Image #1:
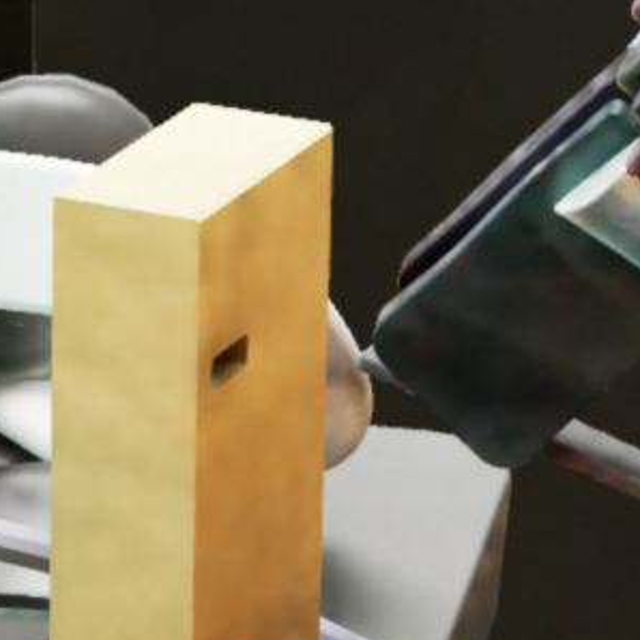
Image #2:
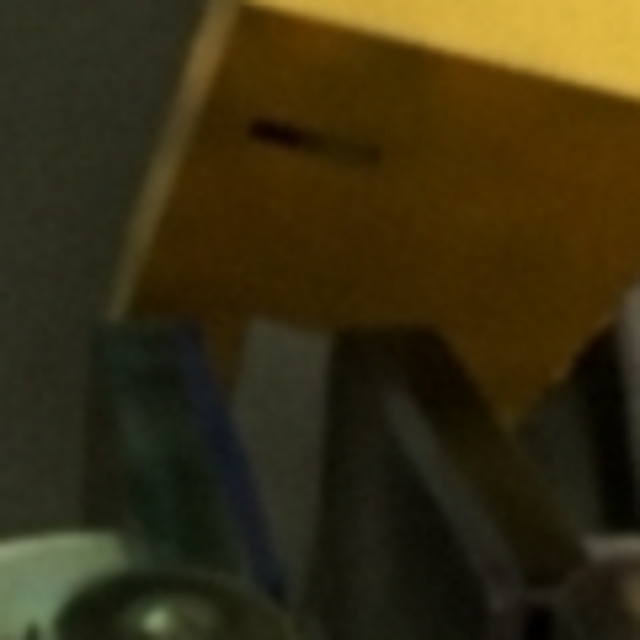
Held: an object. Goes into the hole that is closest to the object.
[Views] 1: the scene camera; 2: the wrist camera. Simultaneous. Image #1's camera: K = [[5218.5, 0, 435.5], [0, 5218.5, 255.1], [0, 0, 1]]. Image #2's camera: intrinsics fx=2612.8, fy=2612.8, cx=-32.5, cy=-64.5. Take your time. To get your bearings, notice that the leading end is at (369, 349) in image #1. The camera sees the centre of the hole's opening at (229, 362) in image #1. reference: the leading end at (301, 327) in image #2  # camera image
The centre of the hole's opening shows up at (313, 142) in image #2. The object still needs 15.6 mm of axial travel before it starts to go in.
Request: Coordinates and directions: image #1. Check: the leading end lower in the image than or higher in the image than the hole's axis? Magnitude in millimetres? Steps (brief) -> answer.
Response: Leading end at (369, 349), hole at (229, 362)
Gap along the axis ≈ 15.6 mm
Pushed straight in, it lands at (234, 326)
Its miss has a component of 36.5 px up in the image
Scale that way ≈ 9.43 px/mm
Offset = 36.5 / 9.43 = 3.9 mm
So: 3.9 mm higher
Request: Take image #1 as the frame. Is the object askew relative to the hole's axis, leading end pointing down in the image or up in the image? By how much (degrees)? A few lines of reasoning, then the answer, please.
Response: Leading end at (369, 349)
30 mm back along its center line: (625, 468)
If it were straight, that would be at (638, 396)
The difference has a component of 73.1 px down in the image
At about 9.67 px/mm, that's 73.1 / 9.67 = 7.6 mm
Its back end leans asin(7.6 / 30) = 15° that way, so its leading end points up in the image
So: 15° up
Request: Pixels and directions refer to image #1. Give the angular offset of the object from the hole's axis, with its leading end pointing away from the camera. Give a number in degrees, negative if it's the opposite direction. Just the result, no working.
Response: -8
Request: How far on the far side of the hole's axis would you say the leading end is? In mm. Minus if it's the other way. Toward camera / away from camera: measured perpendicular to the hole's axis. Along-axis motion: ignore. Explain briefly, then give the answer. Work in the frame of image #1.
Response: Image #1: leading end at (369, 349), hole at (229, 362)
Image #2: leading end at (301, 327), hole at (313, 142)
Let g be the gap along the axis, d the offset away from image #1's camera, and s the offset downward in image #1
s ≈ -3.9 mm
In image #1 it looks 14.3 mm out along the axis: 0.93 g + 0.38 d = 14.3
In image #2 it looks 1.5 mm across the axis (right is positive): 0.88 d - 0.48 s = 1.5
Solving: g = 15.5 mm, d = -0.4 mm
So: -0.4
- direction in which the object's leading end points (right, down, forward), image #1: [-0.89, -0.40, 0.22]
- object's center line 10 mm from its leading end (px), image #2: (272, 474)
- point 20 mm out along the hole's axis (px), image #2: (264, 402)
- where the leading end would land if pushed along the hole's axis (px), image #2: (339, 125)
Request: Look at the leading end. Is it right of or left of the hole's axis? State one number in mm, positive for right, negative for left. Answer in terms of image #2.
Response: 1.5
